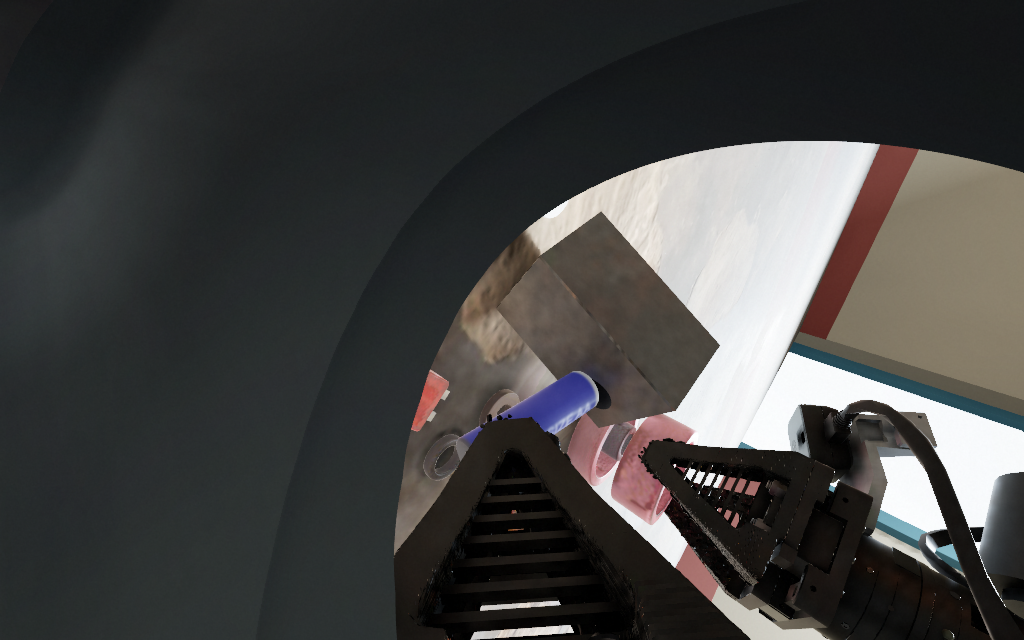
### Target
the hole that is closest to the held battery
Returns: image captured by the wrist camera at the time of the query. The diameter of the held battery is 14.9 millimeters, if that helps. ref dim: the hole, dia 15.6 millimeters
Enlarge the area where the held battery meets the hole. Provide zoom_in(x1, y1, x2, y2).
zoom_in(510, 340, 640, 470)
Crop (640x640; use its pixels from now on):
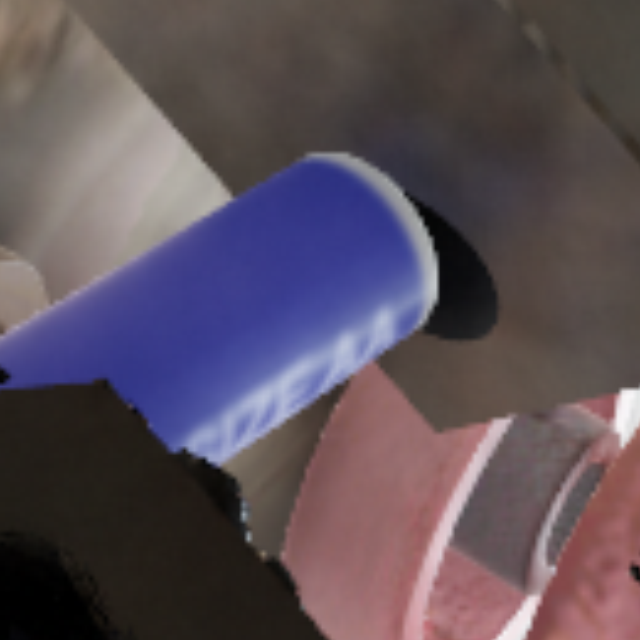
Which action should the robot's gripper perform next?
Tilt the held battery's tail end 12 degrees to the right and 7 degrees further from the camera, pivoting on its leading end. Move the held battery 3.4 mm to the right and 3.9 mm further from the camera. Then slide it straight in.
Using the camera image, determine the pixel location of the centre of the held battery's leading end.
(376, 231)
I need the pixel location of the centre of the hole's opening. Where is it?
(410, 262)
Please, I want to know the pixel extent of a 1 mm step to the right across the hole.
13.4
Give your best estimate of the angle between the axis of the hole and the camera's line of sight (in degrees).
58 degrees
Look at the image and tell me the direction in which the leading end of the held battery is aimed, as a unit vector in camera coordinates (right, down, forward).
[0.77, -0.33, 0.55]
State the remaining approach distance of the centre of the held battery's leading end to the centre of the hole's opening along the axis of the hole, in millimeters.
2.4 mm
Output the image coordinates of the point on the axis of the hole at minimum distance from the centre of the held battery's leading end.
(393, 282)
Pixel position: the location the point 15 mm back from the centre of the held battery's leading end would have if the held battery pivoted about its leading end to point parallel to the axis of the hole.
(258, 362)
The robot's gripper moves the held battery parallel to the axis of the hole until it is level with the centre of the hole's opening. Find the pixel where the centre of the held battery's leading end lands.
(394, 212)
